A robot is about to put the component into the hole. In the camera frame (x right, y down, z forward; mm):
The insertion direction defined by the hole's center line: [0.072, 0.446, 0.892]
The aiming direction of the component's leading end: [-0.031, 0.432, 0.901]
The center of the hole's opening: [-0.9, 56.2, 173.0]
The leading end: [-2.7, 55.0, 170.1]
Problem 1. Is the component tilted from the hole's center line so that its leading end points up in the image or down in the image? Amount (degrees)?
1° up

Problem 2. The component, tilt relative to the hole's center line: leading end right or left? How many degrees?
6° left

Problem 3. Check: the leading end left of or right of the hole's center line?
Left
